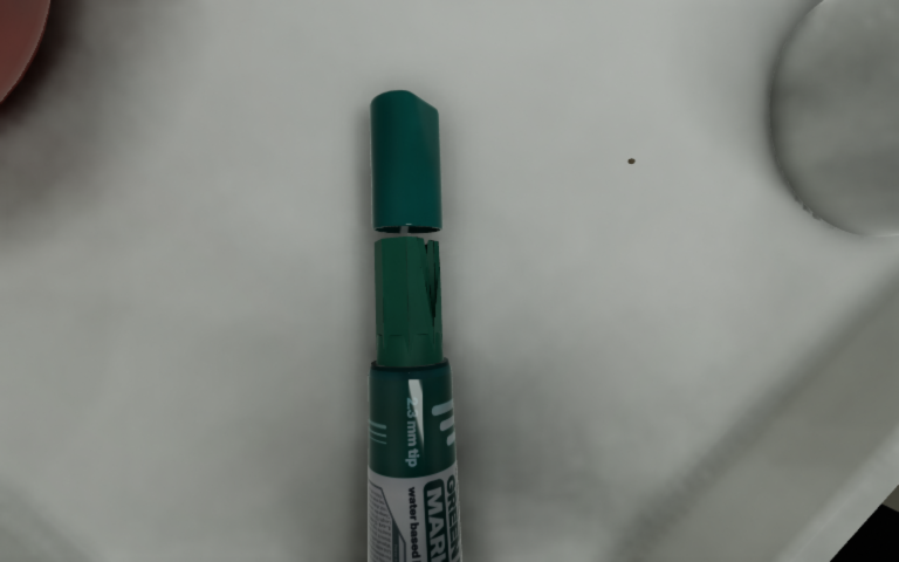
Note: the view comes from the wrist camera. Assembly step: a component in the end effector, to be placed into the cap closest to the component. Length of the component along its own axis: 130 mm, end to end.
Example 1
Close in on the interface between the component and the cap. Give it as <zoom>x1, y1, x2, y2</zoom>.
<zoom>250, 120, 580, 450</zoom>
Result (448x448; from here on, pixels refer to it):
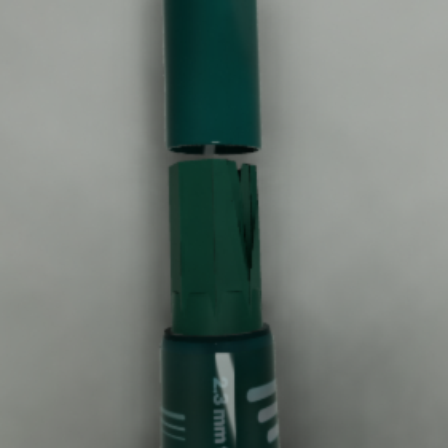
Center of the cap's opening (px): x=213, y=149
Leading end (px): x=213, y=166
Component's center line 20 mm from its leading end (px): x=216, y=278
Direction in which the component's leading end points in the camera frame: [-0.03, -1.00, 0.06]
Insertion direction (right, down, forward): [-0.02, -1.00, -0.03]
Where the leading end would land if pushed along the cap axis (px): x=212, y=147

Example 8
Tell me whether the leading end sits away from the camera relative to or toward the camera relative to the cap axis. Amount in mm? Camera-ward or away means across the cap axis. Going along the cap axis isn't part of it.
Unclear from this view: somewhere between 14.0 mm toward and 2.0 mm toward. A closer look or another angle would help.

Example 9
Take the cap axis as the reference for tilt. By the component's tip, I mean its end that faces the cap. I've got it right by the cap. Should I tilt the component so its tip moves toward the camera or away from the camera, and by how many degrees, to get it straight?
Tip toward the camera, 5.1°

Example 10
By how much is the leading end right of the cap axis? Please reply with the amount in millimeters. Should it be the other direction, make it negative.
-0.2

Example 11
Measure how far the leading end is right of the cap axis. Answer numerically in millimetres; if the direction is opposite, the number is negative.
-0.2
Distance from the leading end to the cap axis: 4.8 mm
